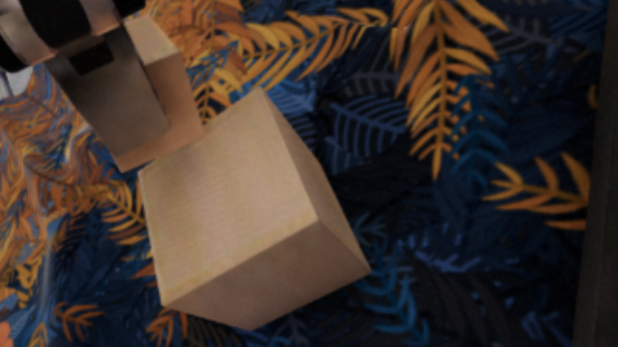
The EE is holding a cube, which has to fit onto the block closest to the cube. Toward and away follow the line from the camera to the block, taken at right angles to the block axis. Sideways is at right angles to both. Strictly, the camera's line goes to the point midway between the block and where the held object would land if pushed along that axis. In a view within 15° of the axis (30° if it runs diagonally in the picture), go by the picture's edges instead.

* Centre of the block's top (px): (211, 191)
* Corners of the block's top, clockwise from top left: (136, 171), (259, 83), (319, 219), (160, 307)
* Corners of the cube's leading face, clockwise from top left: (100, 127), (176, 95), (206, 137), (122, 174)
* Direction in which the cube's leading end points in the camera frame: [0.14, 0.59, 0.80]
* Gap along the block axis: 15 mm
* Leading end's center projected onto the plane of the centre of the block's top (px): (180, 154)

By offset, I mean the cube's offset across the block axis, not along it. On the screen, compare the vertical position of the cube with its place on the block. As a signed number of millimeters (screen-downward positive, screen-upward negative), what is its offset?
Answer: -4 mm

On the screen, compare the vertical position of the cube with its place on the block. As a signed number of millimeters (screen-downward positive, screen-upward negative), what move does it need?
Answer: +4 mm

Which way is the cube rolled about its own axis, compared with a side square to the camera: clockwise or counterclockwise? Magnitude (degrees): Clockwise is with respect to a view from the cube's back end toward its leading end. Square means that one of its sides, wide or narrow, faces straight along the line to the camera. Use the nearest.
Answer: Counterclockwise, 4°

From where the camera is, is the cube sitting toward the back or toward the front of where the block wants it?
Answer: back

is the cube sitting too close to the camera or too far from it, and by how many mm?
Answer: too far from the camera, 25 mm

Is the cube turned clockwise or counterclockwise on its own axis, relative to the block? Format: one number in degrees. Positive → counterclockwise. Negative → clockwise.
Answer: +14

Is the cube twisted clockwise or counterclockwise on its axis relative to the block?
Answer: Counterclockwise

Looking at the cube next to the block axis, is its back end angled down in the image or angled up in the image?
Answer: Up

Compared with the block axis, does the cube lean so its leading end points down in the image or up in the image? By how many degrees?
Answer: Down, 25°
